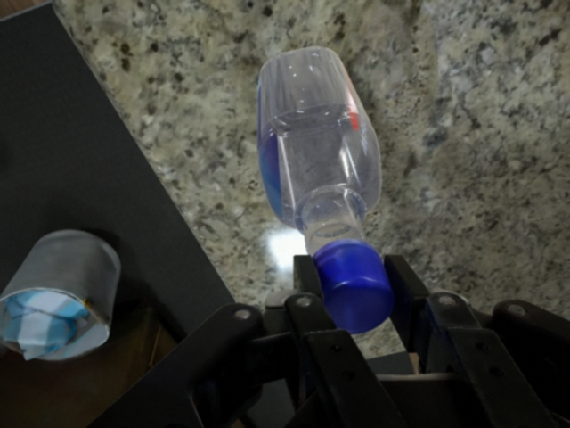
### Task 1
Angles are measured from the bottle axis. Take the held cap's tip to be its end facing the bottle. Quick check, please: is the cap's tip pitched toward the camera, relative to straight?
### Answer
No
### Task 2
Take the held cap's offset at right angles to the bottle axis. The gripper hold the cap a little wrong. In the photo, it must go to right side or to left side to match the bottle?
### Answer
Left side
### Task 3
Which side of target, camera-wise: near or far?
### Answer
Far.
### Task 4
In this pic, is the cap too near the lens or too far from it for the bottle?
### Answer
Too far
